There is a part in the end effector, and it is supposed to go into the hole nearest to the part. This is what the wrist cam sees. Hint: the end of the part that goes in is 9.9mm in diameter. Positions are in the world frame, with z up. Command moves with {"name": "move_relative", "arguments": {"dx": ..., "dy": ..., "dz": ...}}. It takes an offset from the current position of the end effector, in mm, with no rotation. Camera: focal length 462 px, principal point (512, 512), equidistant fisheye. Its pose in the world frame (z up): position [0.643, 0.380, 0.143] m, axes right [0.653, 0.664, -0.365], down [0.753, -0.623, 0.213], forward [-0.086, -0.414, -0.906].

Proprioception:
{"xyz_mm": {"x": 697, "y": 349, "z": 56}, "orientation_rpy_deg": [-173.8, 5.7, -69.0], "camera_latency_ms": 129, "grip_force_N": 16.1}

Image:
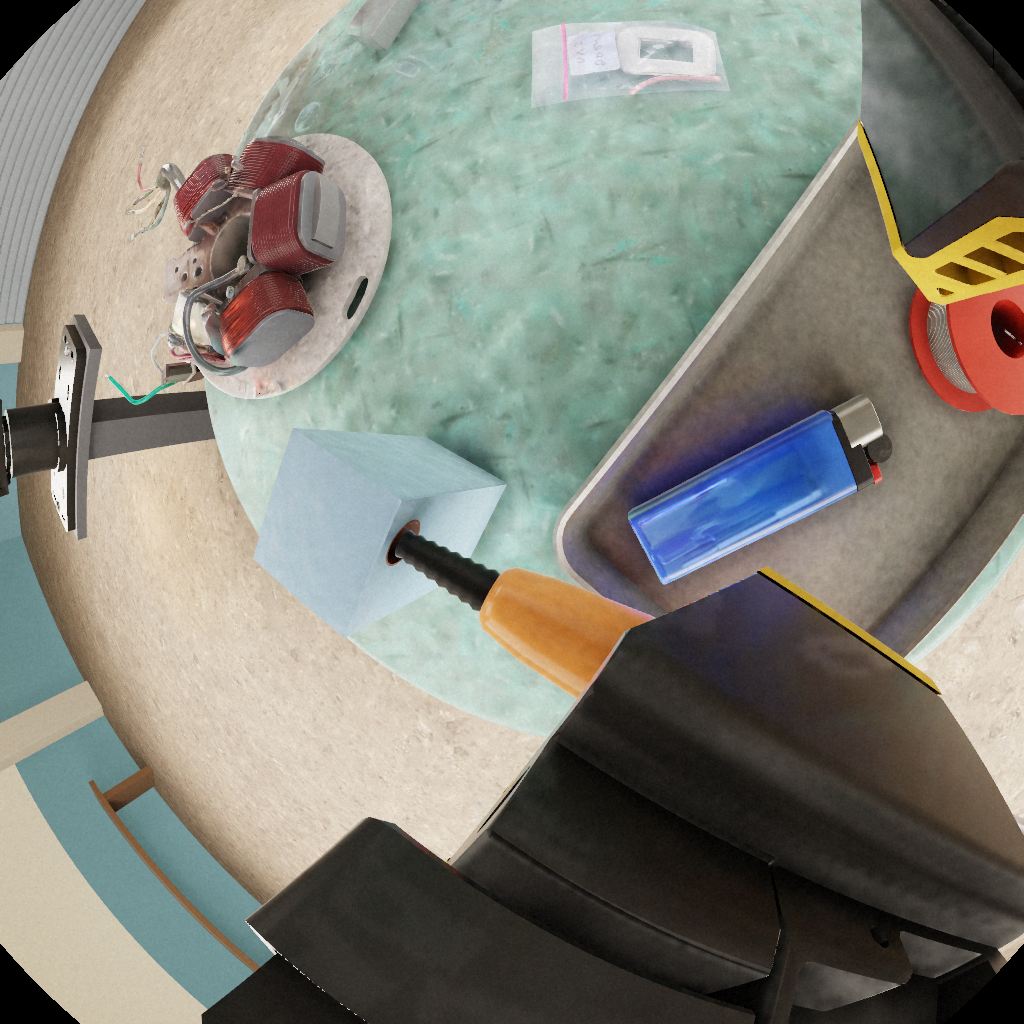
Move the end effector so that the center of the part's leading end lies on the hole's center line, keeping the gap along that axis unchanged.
{"name": "move_relative", "arguments": {"dx": 1, "dy": -2, "dz": -3}}
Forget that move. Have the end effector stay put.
{"name": "move_relative", "arguments": {"dx": 0, "dy": 0, "dz": 0}}
